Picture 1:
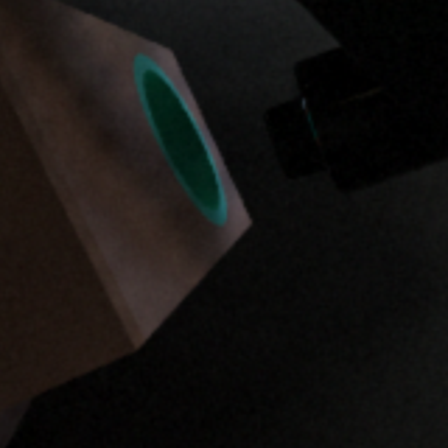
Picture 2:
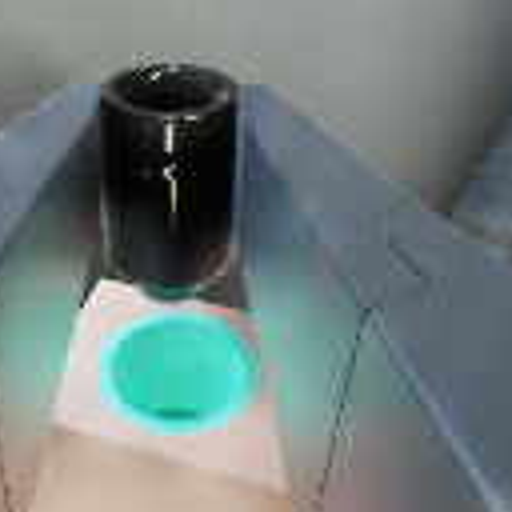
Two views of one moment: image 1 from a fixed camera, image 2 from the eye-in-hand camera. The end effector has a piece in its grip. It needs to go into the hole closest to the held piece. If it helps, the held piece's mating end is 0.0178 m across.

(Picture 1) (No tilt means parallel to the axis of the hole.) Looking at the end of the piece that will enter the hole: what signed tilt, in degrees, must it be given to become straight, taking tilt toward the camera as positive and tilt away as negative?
-2°

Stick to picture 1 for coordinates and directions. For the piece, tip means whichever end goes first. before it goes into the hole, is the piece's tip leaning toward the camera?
yes

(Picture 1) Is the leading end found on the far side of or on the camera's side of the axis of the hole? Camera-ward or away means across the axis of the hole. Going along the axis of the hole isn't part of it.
Far side

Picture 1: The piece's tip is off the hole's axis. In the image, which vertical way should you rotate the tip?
Down

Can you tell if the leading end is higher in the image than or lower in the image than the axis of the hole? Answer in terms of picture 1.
Lower

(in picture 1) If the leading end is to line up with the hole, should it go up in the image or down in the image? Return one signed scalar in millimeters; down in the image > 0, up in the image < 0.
-5.2
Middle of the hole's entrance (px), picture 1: [184, 140]
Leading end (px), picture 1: [276, 147]
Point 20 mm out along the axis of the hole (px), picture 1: [335, 73]
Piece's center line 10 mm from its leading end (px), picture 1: [351, 119]
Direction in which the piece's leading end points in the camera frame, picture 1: [-0.94, 0.34, -0.02]
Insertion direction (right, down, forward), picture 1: [-0.91, 0.40, 0.01]
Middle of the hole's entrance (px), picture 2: [176, 367]
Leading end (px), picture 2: [169, 284]
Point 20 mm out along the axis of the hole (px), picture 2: [178, 248]
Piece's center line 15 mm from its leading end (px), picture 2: [169, 188]
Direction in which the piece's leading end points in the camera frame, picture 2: [0.00, 0.94, 0.34]
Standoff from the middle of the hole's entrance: 9.5 mm
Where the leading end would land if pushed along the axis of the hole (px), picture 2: [169, 337]
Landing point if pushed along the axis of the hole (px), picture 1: [207, 177]
